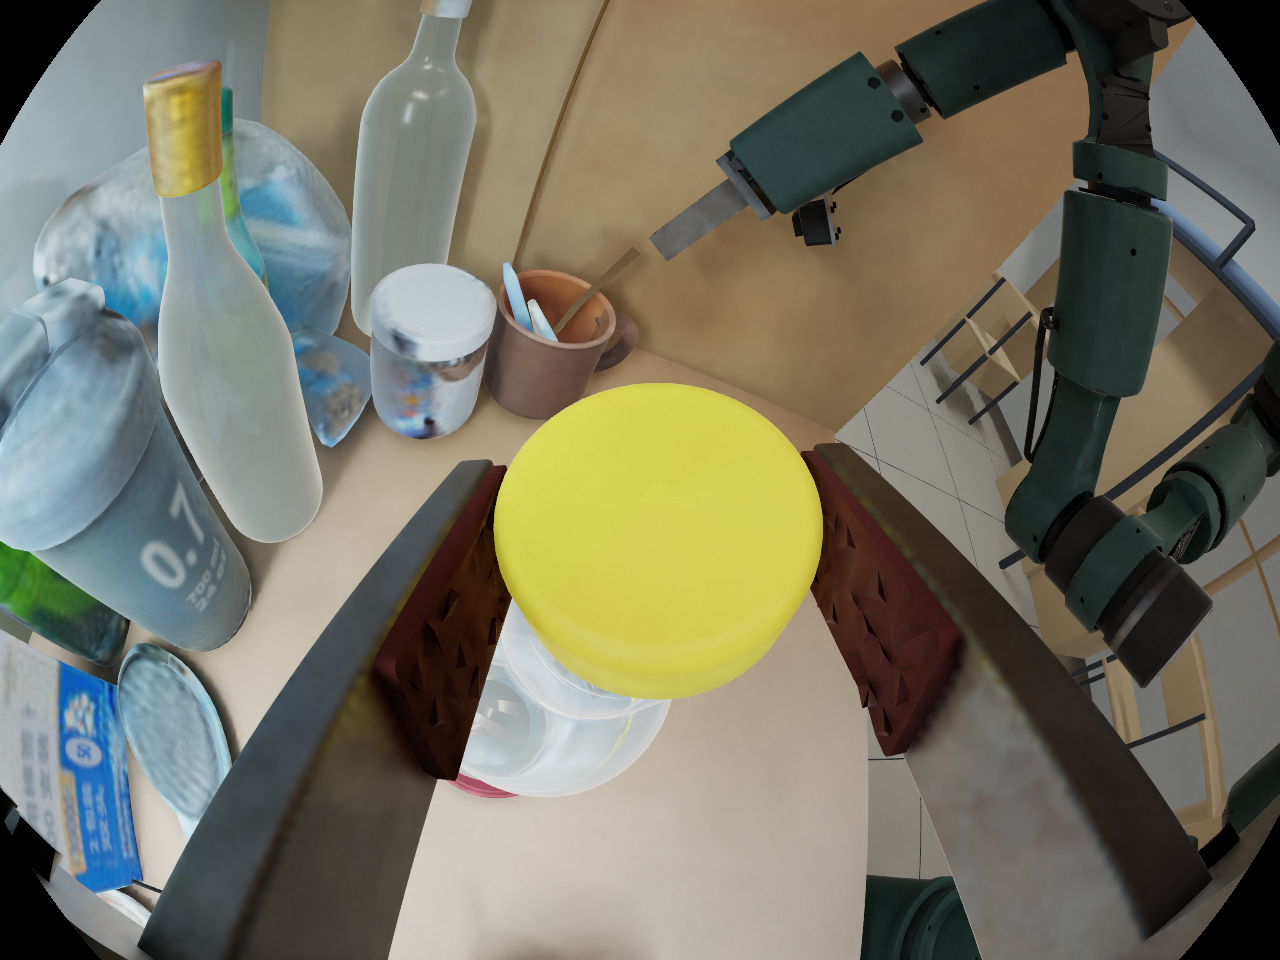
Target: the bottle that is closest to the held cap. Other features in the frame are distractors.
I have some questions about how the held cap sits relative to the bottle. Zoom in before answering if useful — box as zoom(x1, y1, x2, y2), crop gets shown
zoom(440, 340, 870, 770)
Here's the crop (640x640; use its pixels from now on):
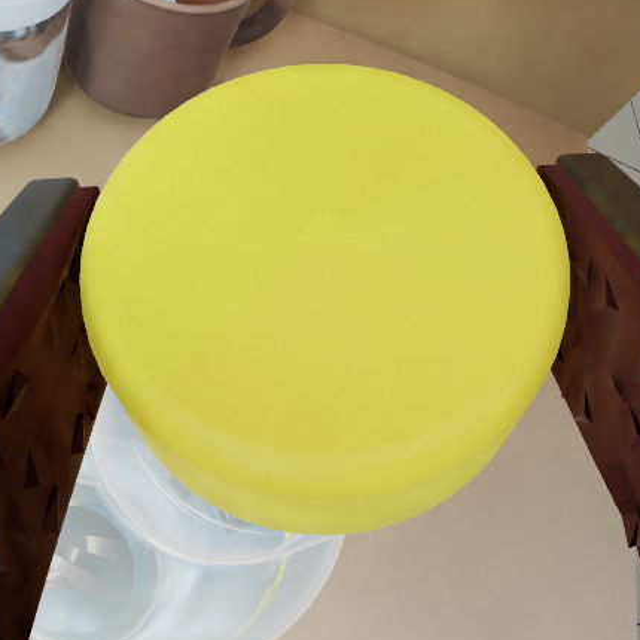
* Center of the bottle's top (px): (265, 392)
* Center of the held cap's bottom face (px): (324, 327)
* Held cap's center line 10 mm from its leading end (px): (325, 278)
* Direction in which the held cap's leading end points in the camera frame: [0.03, 0.56, 0.83]
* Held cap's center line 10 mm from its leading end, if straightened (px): (371, 281)
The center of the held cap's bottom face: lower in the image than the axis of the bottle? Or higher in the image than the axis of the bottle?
Higher
